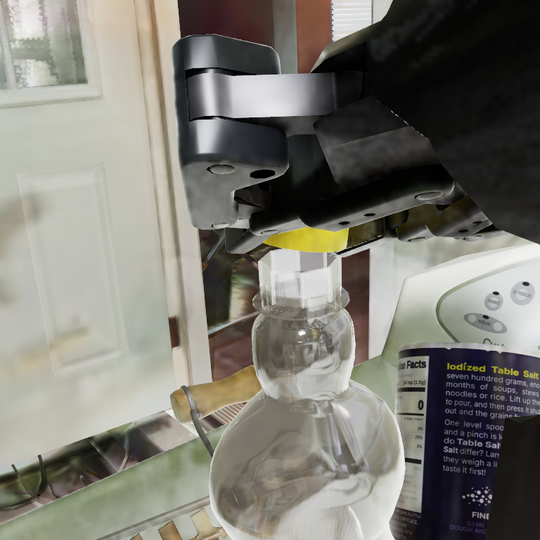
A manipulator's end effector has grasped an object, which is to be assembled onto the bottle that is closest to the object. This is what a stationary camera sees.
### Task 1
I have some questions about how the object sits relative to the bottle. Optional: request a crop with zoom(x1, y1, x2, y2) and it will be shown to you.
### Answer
zoom(210, 170, 390, 350)
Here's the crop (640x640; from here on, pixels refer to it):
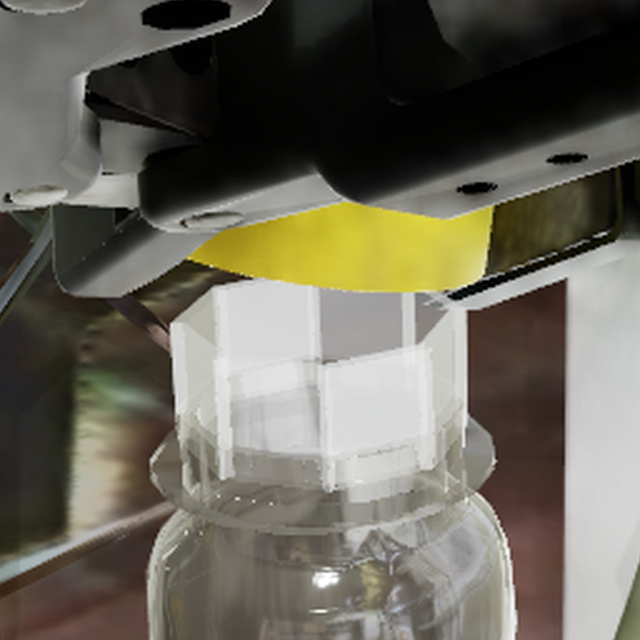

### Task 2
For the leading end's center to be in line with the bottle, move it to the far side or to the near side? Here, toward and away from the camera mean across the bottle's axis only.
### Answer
near side

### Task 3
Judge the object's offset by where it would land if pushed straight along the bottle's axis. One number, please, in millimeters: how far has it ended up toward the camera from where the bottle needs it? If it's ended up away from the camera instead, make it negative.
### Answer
-5.9 mm

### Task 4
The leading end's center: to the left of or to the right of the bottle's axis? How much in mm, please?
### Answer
left, 0.2 mm

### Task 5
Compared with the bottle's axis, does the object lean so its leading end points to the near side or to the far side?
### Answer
near side

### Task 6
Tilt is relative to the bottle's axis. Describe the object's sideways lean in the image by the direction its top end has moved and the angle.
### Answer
Right, 9.3°

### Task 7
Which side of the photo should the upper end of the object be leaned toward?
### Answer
The left.
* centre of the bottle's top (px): (317, 314)
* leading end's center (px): (313, 250)
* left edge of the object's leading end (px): (143, 228)
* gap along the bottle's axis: 4.8 mm
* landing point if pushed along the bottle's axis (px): (314, 294)
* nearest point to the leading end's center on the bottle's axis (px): (315, 268)
